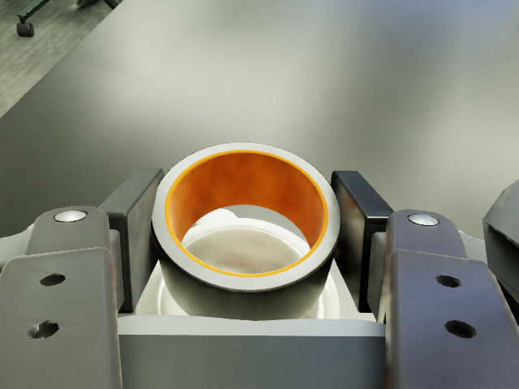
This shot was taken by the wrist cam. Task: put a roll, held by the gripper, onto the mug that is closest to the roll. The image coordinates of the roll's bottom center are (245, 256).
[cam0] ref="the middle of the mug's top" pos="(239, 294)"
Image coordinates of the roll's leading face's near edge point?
(238, 336)

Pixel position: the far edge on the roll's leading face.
(251, 194)

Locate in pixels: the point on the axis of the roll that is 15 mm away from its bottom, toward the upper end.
(248, 225)

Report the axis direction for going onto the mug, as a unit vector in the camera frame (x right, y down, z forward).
[-0.07, 0.64, 0.76]

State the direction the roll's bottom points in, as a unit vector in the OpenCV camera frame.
[-0.08, 0.65, 0.76]

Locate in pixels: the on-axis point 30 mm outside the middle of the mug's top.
(244, 235)

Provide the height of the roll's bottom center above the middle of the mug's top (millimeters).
9.2

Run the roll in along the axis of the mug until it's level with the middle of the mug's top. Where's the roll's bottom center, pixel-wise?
(244, 273)

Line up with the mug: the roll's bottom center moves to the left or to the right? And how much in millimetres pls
0.7 mm left

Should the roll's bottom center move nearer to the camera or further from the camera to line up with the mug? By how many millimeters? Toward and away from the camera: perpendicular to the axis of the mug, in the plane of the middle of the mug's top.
7.1 mm nearer
